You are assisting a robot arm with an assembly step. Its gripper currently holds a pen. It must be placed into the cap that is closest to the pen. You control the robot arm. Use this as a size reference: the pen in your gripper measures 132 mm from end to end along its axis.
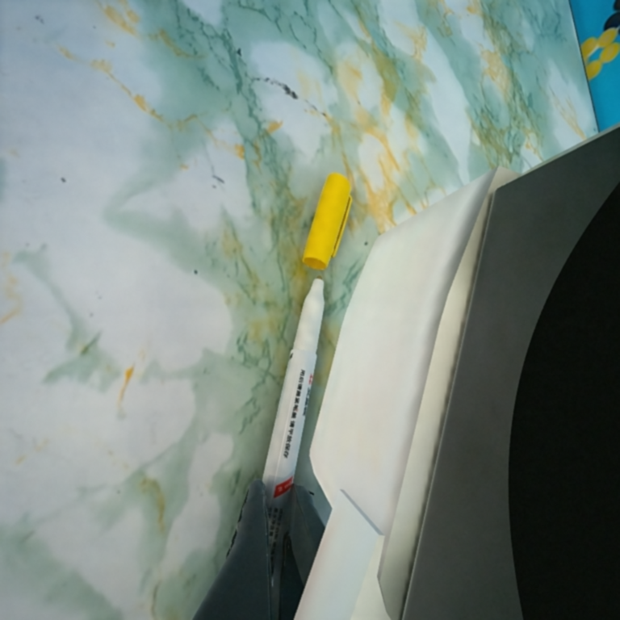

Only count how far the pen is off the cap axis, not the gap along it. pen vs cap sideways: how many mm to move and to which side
3.5 mm, left
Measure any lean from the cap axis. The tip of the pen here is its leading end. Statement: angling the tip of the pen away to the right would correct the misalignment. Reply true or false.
true
